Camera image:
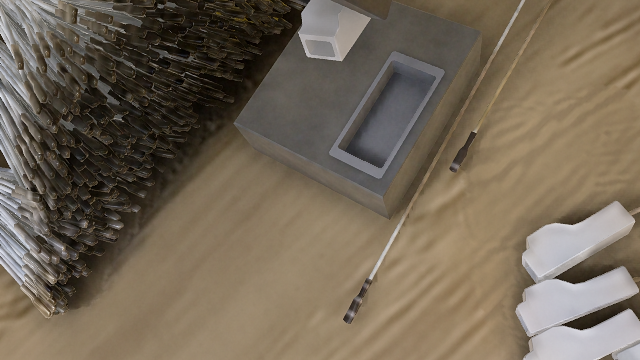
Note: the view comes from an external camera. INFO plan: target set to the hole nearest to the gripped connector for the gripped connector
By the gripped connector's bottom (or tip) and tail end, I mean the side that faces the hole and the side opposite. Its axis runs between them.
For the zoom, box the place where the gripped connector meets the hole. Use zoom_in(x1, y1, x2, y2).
zoom_in(210, 0, 460, 250)
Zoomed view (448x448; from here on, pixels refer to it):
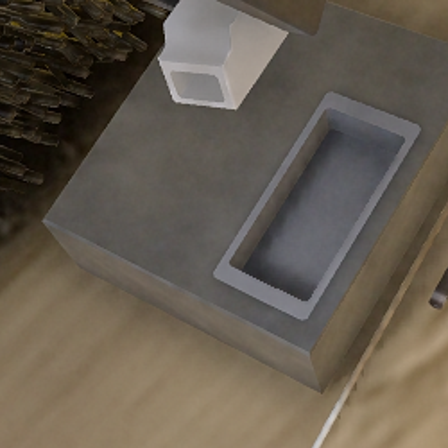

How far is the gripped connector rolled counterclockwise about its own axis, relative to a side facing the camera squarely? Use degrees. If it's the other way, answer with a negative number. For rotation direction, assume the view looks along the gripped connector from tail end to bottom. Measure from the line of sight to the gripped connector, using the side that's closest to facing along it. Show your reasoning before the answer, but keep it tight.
Across its bottom, its midline runs from [218, 41] to [281, 46]
Square to the camera, that would run from [214, 54] to [284, 32]
So it's rolled about 35° clockwise
So: -35

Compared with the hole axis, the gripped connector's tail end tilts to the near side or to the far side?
far side

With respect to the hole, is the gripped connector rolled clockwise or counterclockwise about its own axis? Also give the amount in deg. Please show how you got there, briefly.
Across its bottom, its midline runs from [218, 41] to [281, 46]
Matched to the hole, that would run from [220, 38] to [279, 49]
So it's rolled about 8° counterclockwise
So: counterclockwise, 8 degrees

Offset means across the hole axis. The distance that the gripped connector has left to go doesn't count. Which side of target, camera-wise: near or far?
Far.

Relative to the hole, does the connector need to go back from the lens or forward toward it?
Forward toward the lens, 11.8 mm.
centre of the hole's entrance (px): [317, 200]
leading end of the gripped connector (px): [249, 43]
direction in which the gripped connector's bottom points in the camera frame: [0.27, 0.62, 0.74]
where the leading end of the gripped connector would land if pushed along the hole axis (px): [276, 144]
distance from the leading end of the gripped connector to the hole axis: 12.5 mm
